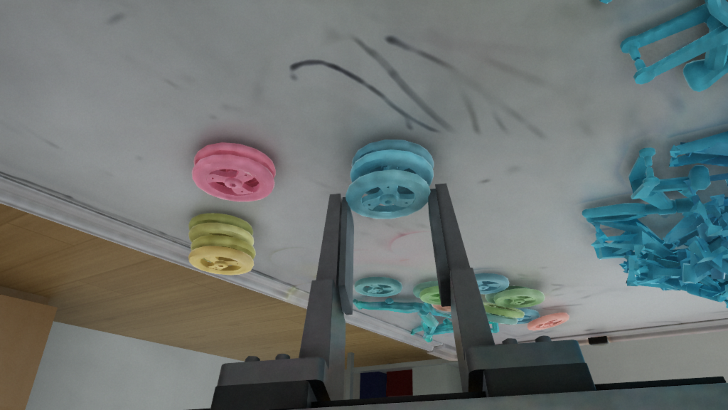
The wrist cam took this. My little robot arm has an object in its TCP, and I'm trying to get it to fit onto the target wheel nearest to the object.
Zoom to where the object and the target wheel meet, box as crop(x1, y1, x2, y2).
crop(310, 100, 470, 260)
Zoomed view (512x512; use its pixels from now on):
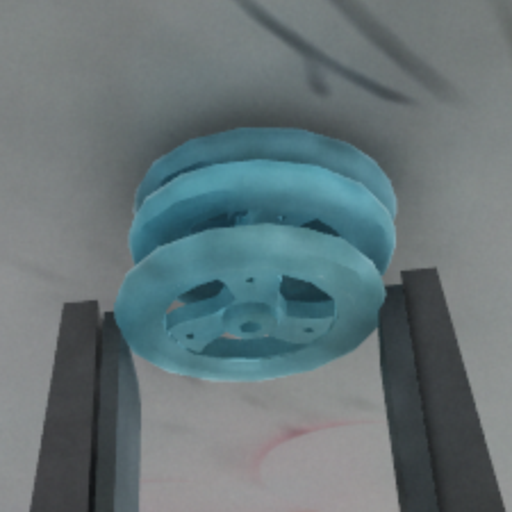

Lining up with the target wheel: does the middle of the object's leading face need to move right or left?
right

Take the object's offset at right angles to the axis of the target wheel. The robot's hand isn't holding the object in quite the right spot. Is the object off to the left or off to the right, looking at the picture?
It's off to the left.

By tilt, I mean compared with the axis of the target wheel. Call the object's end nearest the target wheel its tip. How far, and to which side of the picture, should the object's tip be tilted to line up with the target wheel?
4° to the right

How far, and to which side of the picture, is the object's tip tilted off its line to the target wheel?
4° to the left
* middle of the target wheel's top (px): [261, 262]
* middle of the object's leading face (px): [248, 289]
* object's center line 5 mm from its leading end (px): [250, 327]
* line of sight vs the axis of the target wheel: 60°
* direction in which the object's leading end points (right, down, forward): [-0.04, -0.87, 0.49]
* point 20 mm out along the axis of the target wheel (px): [260, 421]
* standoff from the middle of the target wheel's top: 3 mm
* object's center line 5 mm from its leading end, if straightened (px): [247, 327]
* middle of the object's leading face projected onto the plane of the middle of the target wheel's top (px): [248, 265]
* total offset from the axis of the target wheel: 2 mm
